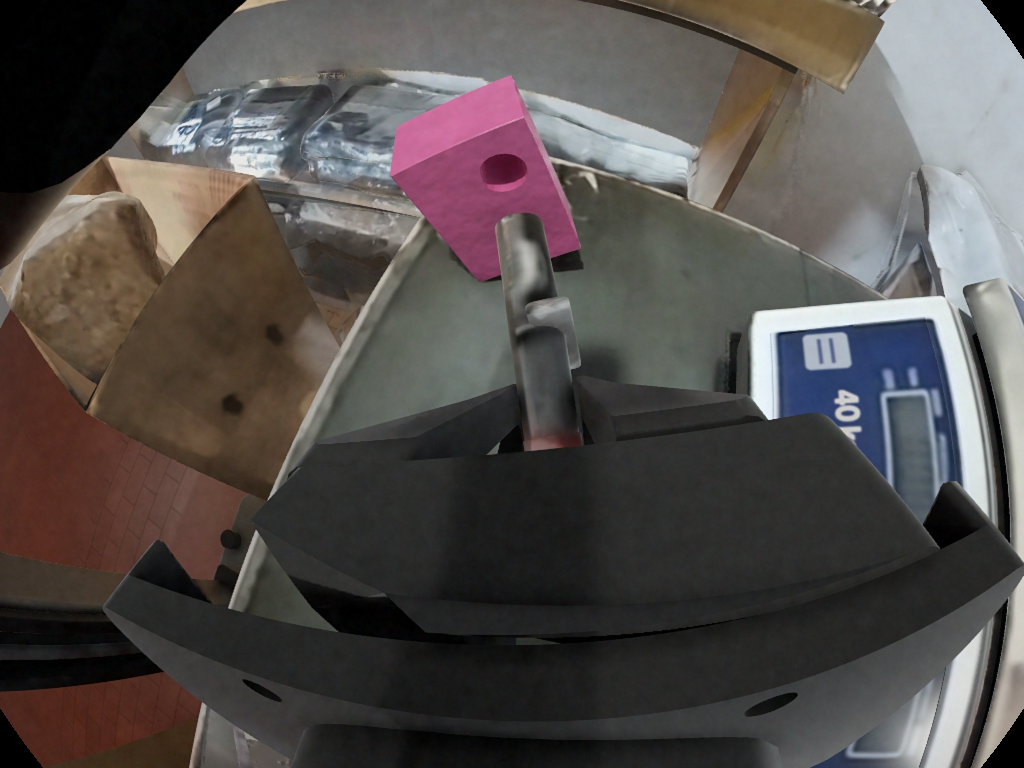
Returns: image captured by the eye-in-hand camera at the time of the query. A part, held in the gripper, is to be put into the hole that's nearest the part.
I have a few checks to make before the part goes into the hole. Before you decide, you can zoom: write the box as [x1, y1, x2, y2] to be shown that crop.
[390, 60, 740, 410]
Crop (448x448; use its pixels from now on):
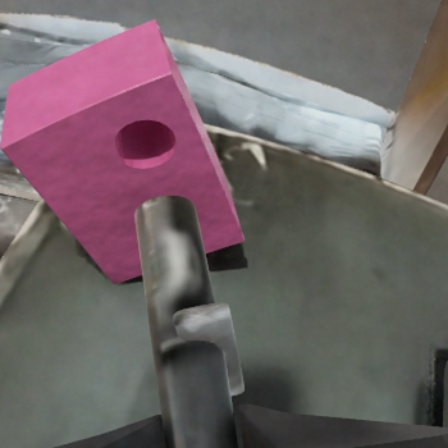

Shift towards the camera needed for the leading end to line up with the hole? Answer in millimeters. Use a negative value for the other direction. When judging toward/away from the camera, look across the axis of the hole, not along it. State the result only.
0

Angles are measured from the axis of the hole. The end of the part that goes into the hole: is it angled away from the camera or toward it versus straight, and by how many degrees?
Toward the camera, 10°

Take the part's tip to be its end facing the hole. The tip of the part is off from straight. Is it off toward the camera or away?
toward

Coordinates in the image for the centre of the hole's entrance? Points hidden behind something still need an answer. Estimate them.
(144,145)

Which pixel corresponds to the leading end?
(164,212)

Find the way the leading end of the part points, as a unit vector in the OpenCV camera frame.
[-0.13, -0.96, 0.24]

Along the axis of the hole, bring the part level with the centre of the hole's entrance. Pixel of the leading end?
(151,144)

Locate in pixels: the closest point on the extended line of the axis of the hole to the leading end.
(156,212)

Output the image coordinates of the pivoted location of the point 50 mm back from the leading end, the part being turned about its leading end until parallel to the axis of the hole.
(194,381)

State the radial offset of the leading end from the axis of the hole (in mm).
2 mm
